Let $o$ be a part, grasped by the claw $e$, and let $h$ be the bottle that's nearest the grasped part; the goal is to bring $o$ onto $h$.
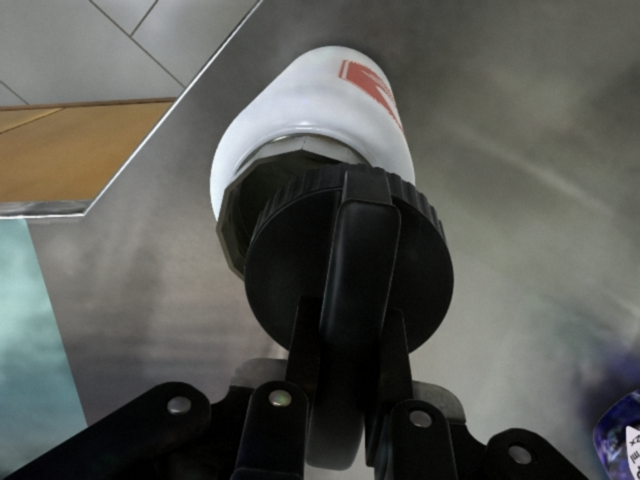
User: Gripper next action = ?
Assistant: Move the part 18 mm to the left and 3 mm nearer to the camera. Then push it straight on.

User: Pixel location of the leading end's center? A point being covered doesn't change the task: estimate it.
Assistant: [348, 254]

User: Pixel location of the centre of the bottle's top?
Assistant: [301, 233]

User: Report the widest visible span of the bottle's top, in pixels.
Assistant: 170 px

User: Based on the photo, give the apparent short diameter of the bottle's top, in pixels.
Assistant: 154 px

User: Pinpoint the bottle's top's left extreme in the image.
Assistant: [216, 220]

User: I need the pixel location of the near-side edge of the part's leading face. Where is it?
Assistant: [365, 162]

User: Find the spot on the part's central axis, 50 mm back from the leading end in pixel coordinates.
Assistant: [346, 336]

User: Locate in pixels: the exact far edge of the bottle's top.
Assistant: [291, 306]

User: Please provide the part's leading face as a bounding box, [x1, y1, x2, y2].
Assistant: [252, 161, 446, 335]

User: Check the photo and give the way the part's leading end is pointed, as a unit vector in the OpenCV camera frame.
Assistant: [0.06, -0.43, 0.90]

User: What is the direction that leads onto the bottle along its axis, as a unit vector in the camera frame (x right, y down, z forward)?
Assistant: [0.07, -0.41, 0.91]

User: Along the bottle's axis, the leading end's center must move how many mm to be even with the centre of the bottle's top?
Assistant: 5 mm

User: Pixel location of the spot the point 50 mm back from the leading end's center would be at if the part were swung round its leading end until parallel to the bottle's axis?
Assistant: [344, 334]

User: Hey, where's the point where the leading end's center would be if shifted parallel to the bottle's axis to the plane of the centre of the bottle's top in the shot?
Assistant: [349, 249]

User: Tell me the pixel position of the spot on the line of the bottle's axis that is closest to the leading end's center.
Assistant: [299, 238]
